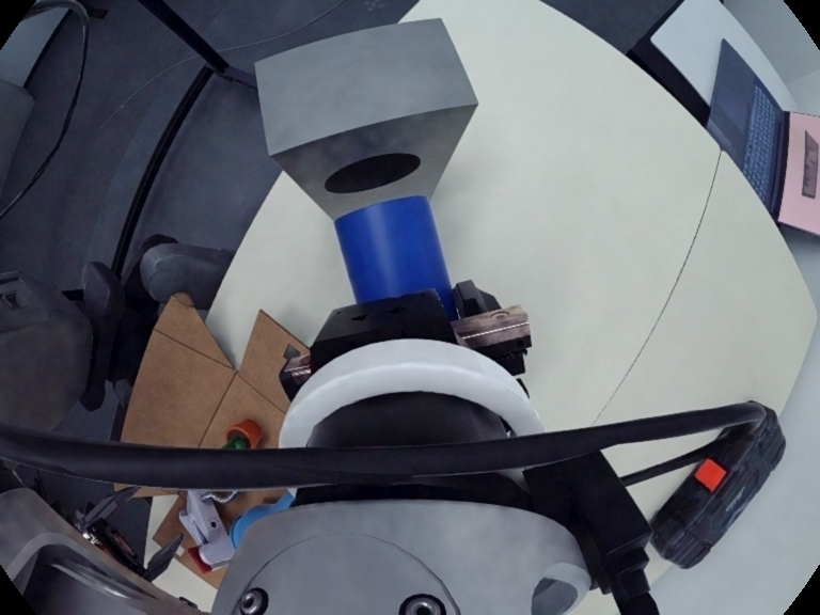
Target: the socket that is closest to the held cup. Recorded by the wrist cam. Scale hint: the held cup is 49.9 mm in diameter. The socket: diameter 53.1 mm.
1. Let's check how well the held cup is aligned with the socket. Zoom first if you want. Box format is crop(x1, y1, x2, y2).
crop(240, 120, 470, 350)
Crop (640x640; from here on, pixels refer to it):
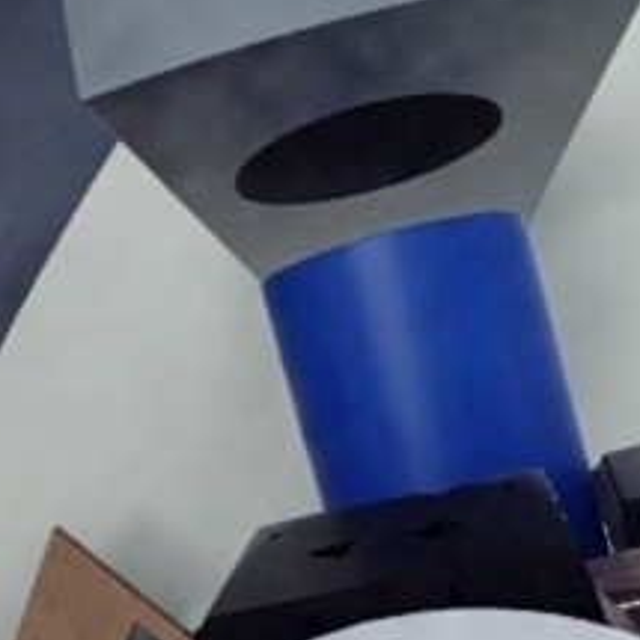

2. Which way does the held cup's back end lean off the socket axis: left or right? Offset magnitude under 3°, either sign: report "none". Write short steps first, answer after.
Leading end at (392, 249)
30 mm back along its center line: (434, 405)
If it were straight, that would be at (436, 405)
The difference has a component of 1.7 px left
At about 5.47 px/mm, that's 1.7 / 5.47 = 0.3 mm
Its back end leans asin(0.3 / 30) = 1° that way, so its leading end points right
Answer: none

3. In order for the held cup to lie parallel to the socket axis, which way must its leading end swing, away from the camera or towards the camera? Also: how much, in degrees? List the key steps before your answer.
If it were straight, the held cup would be seen about 78° from end-on
It's seen about 83° from end-on
Its back end leans 83 - 78 = 5° away from the camera, so its leading end points towards the camera
Answer: Away, 5°

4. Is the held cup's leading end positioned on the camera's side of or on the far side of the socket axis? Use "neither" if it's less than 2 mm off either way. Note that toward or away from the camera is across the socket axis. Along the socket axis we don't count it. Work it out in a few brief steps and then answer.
Leading end at (392, 249), socket at (369, 153)
Gap along the axis ≈ 20.9 mm
Pushed straight in, it lands at (363, 147)
Its miss has a component of 7.5 px towards the camera
Scale that way ≈ 1.63 px/mm
Offset = 7.5 / 1.63 = 4.6 mm
Answer: Camera's side

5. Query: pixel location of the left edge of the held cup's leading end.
(261, 286)

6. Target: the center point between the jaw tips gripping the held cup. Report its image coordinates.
(468, 517)

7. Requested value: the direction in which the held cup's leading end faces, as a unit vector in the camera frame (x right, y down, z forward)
[-0.25, -0.95, -0.18]

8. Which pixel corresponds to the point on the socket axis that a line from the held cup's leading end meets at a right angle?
(397, 253)
